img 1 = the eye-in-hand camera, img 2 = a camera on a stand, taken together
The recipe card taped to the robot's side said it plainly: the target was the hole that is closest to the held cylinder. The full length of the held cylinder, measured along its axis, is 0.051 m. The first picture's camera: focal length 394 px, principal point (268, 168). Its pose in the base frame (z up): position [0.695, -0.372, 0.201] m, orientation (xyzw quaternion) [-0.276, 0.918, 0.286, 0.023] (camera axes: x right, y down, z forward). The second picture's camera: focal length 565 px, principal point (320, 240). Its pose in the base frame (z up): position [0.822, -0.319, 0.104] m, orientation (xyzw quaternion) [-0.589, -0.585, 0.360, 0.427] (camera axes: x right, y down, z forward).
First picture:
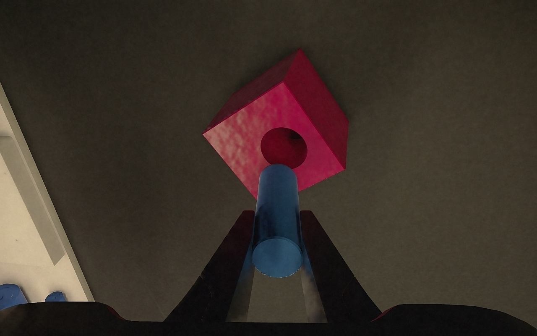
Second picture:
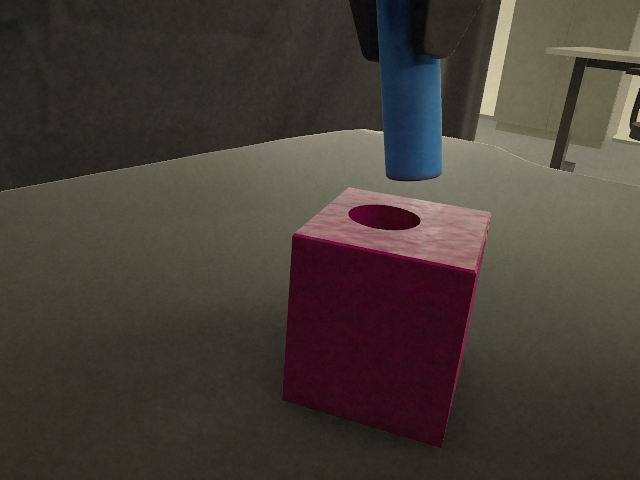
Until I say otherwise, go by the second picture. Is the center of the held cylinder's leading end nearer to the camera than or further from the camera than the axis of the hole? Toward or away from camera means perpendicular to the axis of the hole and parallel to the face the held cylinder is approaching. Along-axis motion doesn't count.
Further
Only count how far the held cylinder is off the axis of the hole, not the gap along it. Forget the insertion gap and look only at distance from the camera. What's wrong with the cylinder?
Too far from the camera.
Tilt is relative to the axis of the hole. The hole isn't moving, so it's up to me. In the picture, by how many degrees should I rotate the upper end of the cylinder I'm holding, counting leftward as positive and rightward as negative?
-10.0°
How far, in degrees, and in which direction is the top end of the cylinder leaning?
10.0° to the left
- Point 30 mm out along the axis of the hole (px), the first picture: (270, 187)
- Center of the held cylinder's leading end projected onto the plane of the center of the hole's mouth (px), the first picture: (282, 166)
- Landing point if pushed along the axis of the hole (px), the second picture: (409, 213)
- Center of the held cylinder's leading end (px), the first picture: (278, 180)
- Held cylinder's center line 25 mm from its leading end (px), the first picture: (277, 212)
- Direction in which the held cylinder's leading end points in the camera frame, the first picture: [0.03, -0.45, 0.89]
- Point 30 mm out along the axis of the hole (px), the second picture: (397, 109)
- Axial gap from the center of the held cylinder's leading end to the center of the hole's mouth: 0.0112 m
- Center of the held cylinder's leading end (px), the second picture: (414, 175)
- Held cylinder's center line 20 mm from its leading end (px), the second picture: (411, 103)
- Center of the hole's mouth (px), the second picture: (384, 216)
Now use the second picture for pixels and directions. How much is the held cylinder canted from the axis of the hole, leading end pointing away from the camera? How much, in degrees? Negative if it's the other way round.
-3.7
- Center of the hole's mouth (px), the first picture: (283, 149)
